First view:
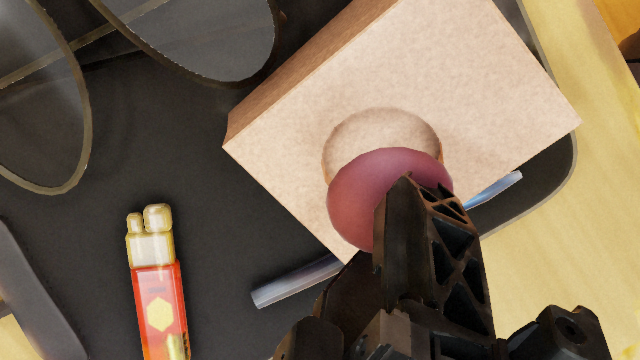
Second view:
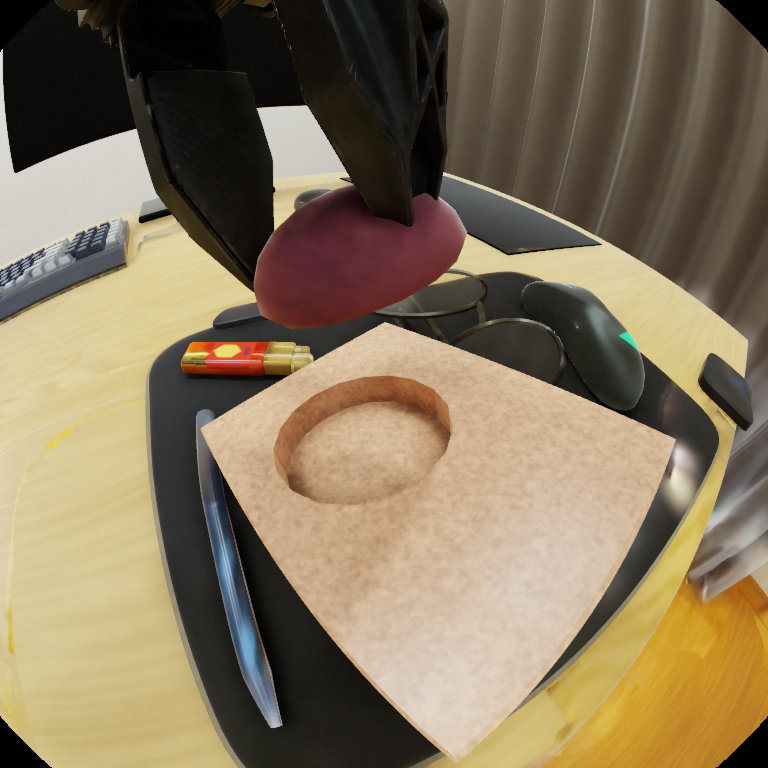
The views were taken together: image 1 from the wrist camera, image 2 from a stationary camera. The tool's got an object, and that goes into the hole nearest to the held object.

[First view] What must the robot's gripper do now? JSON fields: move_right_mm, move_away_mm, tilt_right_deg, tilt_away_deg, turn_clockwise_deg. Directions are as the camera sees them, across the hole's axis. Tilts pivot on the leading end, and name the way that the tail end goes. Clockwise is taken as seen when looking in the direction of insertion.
{"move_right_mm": -1.0, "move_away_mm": 8.9, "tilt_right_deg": -3, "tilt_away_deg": -9, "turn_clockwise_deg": 0}
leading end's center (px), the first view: (388,194)
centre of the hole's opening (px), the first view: (382,162)
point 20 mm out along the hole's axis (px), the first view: (385,190)
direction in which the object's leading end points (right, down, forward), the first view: [-0.05, -0.61, 0.79]
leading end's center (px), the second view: (362,270)
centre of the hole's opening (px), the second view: (359,429)
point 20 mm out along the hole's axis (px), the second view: (338,359)
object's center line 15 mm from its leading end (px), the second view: (332,196)
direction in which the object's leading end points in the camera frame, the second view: [0.32, 0.73, 0.60]
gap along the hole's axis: 37.8 mm
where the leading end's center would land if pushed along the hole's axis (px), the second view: (396,423)
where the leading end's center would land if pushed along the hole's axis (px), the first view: (382,140)
